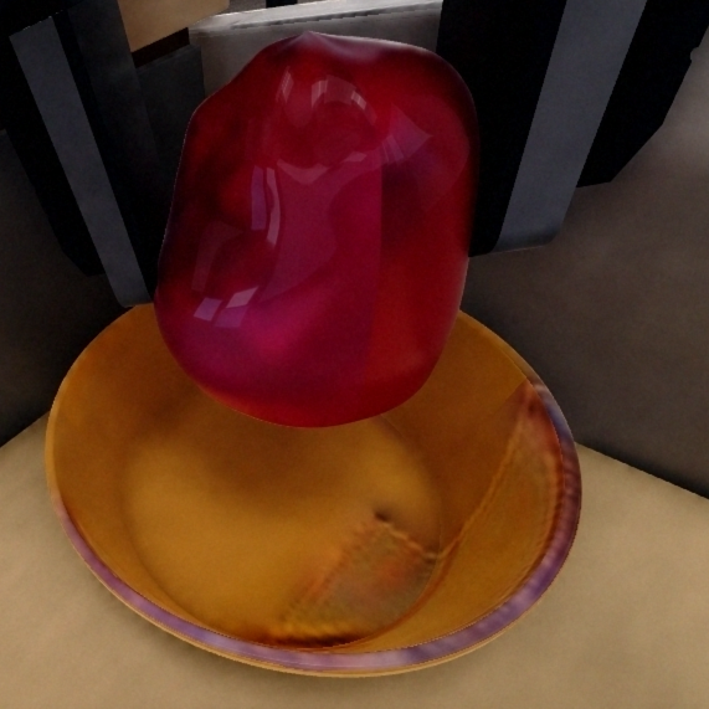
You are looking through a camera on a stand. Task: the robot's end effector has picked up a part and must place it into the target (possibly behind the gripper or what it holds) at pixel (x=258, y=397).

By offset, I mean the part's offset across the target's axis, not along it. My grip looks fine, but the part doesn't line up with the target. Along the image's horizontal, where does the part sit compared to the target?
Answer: To the right of it.

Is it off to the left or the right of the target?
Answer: right

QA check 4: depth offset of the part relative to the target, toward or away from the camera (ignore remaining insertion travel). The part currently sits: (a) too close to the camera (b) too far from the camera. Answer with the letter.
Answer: b

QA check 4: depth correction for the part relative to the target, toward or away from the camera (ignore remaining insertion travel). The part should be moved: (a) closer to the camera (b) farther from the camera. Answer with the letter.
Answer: a

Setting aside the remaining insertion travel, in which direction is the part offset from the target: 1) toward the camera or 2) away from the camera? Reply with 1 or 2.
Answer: 2

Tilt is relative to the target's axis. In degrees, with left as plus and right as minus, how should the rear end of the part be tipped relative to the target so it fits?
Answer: +3°

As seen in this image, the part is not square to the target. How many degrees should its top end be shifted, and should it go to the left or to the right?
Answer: 3 degrees, to the left

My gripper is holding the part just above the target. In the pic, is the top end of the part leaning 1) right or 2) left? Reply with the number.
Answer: 1

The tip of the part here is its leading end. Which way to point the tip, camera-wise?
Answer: Away from the camera.
